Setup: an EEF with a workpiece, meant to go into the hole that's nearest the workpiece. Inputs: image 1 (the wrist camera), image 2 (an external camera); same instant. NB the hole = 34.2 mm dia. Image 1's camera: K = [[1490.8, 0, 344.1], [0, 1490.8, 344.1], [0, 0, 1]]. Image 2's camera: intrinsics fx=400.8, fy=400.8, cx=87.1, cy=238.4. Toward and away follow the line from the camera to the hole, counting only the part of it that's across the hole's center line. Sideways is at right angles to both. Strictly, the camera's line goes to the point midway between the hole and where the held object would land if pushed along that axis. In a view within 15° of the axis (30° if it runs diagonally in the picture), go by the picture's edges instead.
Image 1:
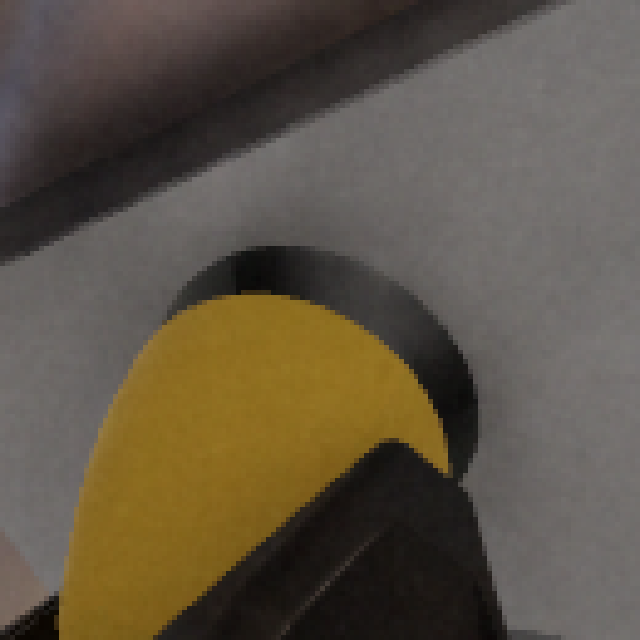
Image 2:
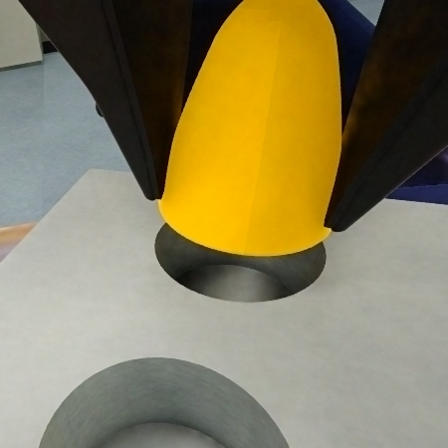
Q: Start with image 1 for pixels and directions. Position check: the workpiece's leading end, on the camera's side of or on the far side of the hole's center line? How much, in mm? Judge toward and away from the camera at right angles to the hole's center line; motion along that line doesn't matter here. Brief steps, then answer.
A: Image 1: leading end at [284, 445], hole at [314, 396]
Image 2: leading end at [240, 207], hole at [235, 244]
Let g be the gap along the axis, d the offset away from image 1's camera, and s the offset to the right in image 1
s ≈ 0.0 mm
In image 1 it looks 5.5 mm out along the axis: 0.63 g + 0.77 d = 5.5
In image 2 it looks 7.4 mm out along the axis: 0.79 g - 0.26 d - 0.56 s = 7.4
Solving: g = 9.2 mm, d = -0.4 mm
Answer: 0.4 mm to the camera's side

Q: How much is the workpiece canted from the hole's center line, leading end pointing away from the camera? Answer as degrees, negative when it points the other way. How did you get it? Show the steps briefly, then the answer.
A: If it were straight, the workpiece would be seen about 42° from end-on
It's seen about 37° from end-on
Its rear end leans 42 - 37 = 5° towards the camera, so its leading end points away from the camera
Answer: 5
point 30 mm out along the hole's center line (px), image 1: [197, 587]
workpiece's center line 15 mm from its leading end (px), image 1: [229, 532]
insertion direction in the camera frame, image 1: [0.31, -0.51, 0.80]
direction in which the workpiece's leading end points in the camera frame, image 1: [0.29, -0.45, 0.84]
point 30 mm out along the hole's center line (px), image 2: [247, 106]
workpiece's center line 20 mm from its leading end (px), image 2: [259, 108]
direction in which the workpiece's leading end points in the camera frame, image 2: [0.07, 0.81, 0.58]
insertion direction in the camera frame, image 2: [0.15, 0.79, 0.59]
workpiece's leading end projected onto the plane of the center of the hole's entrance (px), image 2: [237, 243]
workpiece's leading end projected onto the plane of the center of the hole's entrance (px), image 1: [316, 393]

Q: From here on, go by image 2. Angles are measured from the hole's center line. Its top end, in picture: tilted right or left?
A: right

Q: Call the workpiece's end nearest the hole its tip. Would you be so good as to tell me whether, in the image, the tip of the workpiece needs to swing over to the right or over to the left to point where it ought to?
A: It needs to swing 4° over to the right.
